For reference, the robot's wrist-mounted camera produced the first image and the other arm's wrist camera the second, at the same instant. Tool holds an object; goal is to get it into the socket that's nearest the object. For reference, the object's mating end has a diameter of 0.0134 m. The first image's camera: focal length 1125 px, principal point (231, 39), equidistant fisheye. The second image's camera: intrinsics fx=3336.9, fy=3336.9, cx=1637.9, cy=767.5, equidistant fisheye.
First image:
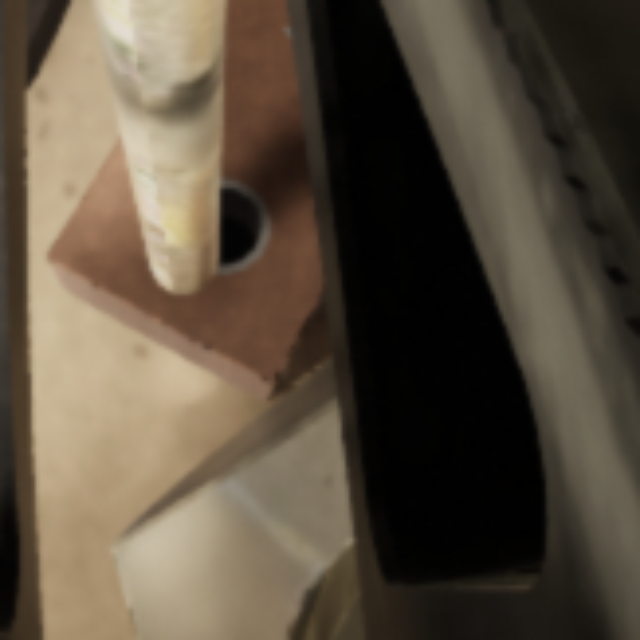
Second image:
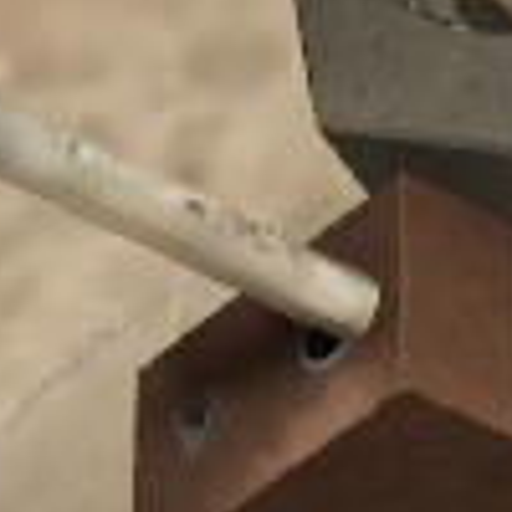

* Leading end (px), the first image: (184, 260)
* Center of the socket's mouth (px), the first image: (220, 225)
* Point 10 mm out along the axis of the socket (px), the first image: (221, 211)
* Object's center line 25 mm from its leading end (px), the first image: (181, 229)
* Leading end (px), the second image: (357, 309)
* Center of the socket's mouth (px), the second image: (329, 323)
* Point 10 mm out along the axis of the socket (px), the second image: (290, 305)
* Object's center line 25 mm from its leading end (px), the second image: (260, 262)
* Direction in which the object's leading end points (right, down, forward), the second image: [0.51, 0.28, 0.82]
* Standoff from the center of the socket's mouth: 0.0010 m
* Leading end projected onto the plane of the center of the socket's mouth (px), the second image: (360, 311)
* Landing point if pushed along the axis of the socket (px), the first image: (184, 261)
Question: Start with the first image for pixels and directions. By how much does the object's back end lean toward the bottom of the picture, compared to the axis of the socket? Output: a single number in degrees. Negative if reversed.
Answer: +1
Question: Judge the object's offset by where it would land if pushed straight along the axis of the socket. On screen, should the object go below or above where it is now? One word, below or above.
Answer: above
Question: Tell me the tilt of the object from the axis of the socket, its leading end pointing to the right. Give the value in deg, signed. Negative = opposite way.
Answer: -1
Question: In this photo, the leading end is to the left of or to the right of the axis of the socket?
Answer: Left
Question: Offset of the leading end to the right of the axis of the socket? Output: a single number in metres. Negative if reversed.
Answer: -0.0072
